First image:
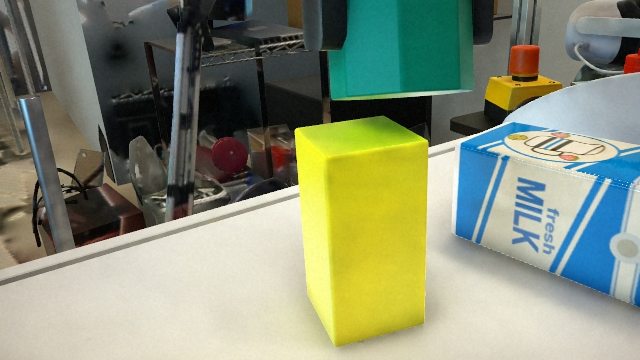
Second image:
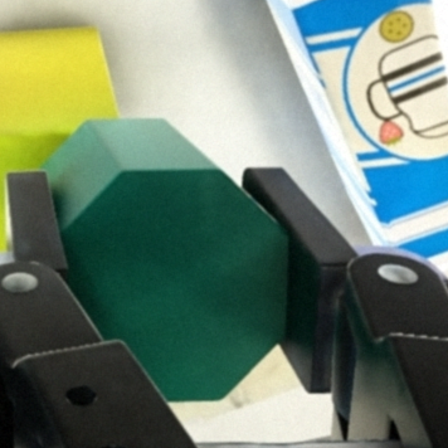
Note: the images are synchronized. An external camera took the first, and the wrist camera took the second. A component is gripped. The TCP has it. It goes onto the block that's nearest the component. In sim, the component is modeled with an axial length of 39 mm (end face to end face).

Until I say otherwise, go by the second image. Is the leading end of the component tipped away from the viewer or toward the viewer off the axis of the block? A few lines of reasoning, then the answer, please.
If it were straight, the component would be seen about 33° from end-on
It's seen about 20° from end-on
Its back end leans 33 - 20 = 13° toward the viewer, so its leading end points away from the viewer
=> away

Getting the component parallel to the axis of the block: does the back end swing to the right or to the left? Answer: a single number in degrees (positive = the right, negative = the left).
-6
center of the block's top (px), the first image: (357, 133)
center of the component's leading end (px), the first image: (401, 95)
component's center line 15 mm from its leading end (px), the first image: (399, 41)
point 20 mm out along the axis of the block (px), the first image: (355, 61)
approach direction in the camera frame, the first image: [0.06, 0.92, 0.38]
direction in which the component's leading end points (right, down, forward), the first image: [0.06, 0.99, 0.12]
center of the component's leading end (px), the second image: (126, 212)
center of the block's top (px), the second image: (53, 196)
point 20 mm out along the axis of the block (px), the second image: (57, 252)
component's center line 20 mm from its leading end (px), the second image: (147, 246)
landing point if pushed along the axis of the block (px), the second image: (121, 189)
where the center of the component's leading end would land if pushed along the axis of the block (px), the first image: (401, 125)
